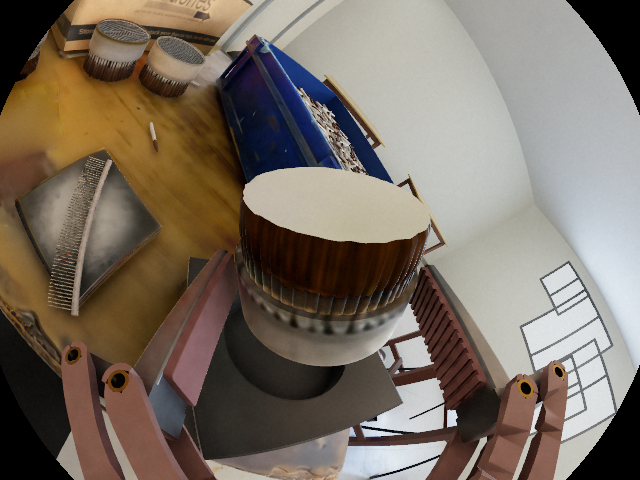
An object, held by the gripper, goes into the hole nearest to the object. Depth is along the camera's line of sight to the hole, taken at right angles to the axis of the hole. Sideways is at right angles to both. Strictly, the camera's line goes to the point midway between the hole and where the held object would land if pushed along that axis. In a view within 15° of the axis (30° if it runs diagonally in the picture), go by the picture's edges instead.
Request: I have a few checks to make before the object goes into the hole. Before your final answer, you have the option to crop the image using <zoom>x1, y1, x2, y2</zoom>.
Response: <zoom>90, 120, 450, 480</zoom>
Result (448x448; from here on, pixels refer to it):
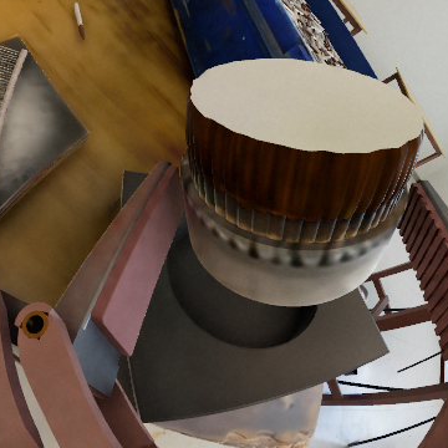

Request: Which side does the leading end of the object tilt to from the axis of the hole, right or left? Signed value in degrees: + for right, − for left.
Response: +19

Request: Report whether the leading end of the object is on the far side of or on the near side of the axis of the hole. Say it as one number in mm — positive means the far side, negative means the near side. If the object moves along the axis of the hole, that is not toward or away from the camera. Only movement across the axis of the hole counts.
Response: -0.5
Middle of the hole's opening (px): (248, 271)
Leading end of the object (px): (288, 219)
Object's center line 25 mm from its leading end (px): (295, 171)
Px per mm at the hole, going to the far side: 1.5
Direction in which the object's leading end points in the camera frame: [-0.11, 0.84, 0.53]
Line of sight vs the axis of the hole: 37°
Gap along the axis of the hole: 45.4 mm
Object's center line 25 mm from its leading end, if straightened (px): (318, 178)
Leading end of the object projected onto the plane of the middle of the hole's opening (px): (248, 271)
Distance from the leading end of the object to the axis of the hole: 0.5 mm
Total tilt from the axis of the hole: 20°
